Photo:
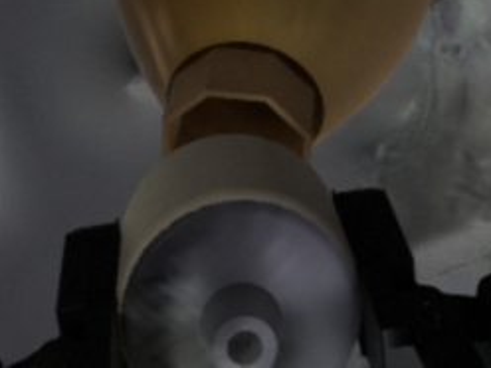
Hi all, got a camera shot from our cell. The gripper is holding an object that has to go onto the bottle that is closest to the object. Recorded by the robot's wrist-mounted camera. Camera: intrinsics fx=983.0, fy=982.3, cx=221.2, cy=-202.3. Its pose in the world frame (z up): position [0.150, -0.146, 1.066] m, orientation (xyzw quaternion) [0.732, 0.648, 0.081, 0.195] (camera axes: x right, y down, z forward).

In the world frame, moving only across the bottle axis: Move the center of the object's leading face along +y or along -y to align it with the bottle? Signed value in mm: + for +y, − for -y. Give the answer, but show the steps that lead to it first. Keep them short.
Move right ≈ -1.6 mm, along [0.26, 0.96, 0.00]
Move to the far side ≈ 6.4 mm, along [0.96, -0.26, 0.00]
y: -1.6 × 0.96 + 6.4 × -0.26 = -3.2 mm
=> -3.2
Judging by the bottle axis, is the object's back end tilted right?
Yes
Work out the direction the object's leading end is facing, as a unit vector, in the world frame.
[0.33, -0.22, -0.92]
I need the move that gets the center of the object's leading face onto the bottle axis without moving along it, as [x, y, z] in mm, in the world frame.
[5.7, -3.3, 0.0]
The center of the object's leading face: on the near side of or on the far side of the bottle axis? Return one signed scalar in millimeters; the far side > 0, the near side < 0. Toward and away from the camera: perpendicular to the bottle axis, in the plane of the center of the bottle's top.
-6.4
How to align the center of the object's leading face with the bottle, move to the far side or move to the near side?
Far side
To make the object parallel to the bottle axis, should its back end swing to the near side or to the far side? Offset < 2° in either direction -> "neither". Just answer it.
Far side
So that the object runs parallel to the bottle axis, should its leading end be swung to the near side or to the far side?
Near side
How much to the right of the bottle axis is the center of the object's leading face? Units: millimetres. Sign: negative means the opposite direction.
1.6
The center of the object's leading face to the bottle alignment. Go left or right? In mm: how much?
Left, 1.6 mm
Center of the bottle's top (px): (235, 152)
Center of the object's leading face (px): (230, 238)
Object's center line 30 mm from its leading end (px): (243, 342)
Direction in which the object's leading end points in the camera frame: [-0.05, -0.03, 1.00]
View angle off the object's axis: 26°
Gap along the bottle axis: 26.5 mm
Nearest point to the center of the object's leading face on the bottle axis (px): (216, 263)
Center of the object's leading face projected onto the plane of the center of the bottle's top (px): (247, 129)
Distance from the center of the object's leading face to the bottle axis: 6.6 mm
